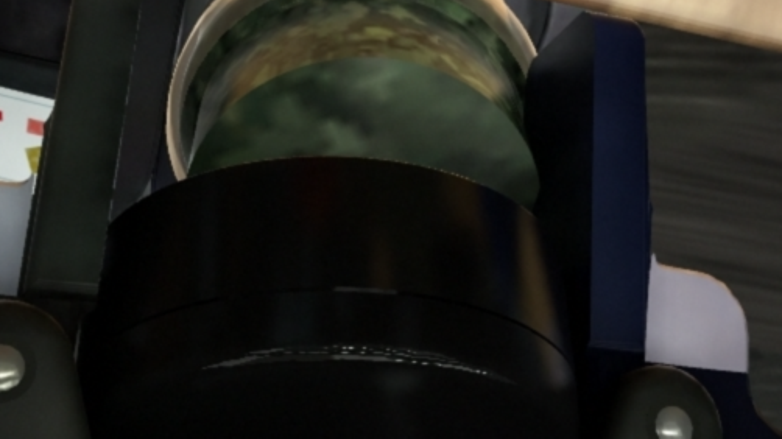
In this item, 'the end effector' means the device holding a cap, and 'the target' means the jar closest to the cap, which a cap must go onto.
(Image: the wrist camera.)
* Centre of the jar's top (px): (363, 218)
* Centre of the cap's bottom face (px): (327, 285)
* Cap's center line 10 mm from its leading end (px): (327, 371)
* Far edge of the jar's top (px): (364, 356)
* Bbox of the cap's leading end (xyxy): [89, 153, 559, 380]
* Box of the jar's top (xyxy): [181, 56, 541, 357]
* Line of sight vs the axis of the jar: 34°
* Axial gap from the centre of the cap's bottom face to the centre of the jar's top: 11.7 mm
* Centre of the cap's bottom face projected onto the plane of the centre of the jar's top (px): (328, 223)
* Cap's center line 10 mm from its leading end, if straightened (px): (327, 346)
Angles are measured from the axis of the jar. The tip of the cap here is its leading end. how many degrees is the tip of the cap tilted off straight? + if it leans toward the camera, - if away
+25°
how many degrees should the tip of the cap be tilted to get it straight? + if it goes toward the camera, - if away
-25°
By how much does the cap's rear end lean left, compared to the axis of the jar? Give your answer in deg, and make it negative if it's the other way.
1
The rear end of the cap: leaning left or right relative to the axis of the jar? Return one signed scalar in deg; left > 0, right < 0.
1
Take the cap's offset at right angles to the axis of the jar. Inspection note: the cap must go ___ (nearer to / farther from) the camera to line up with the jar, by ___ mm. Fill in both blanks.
Nearer to, 0.6 mm
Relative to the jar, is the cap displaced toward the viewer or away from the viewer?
Away from the viewer
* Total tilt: 25°
